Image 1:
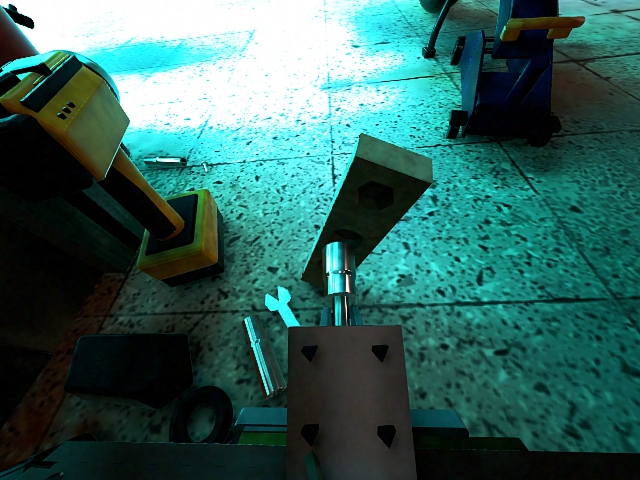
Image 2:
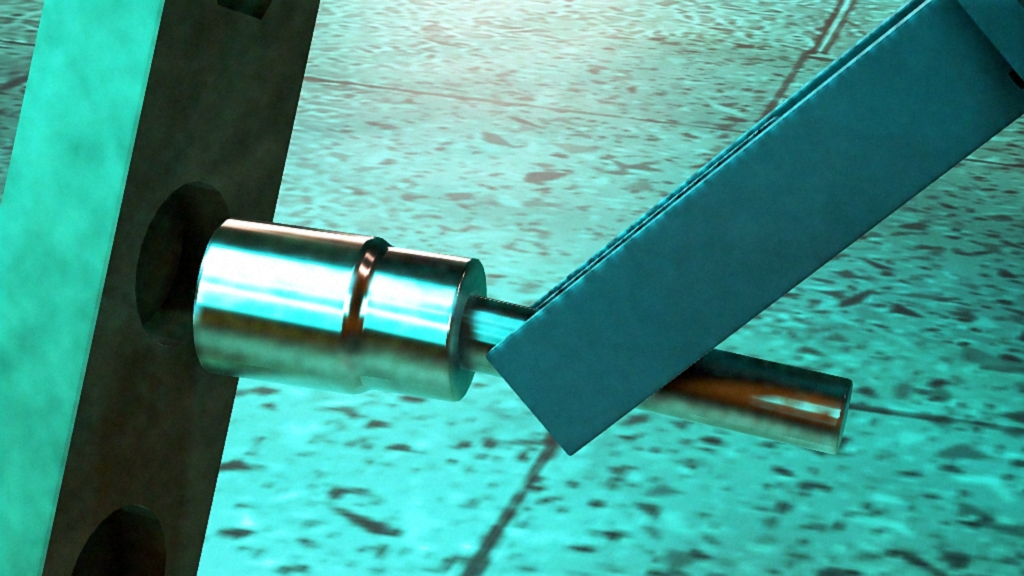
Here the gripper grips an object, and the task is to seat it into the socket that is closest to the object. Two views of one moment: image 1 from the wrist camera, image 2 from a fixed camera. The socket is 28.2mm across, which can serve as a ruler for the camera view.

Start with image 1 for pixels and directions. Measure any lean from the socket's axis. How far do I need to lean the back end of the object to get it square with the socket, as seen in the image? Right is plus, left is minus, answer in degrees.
-14°

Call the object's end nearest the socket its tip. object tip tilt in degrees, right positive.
-14

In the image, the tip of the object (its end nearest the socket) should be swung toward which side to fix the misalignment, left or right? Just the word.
right

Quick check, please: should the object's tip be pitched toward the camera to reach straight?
Yes

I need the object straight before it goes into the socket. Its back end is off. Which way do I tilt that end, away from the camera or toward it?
Away from the camera.

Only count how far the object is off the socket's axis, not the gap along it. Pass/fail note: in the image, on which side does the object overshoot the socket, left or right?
Left

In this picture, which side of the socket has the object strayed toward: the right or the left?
It has strayed toward the left.

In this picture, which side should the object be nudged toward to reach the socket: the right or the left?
It should be nudged toward the right.

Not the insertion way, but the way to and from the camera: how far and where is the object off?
2.3 mm too far from the camera
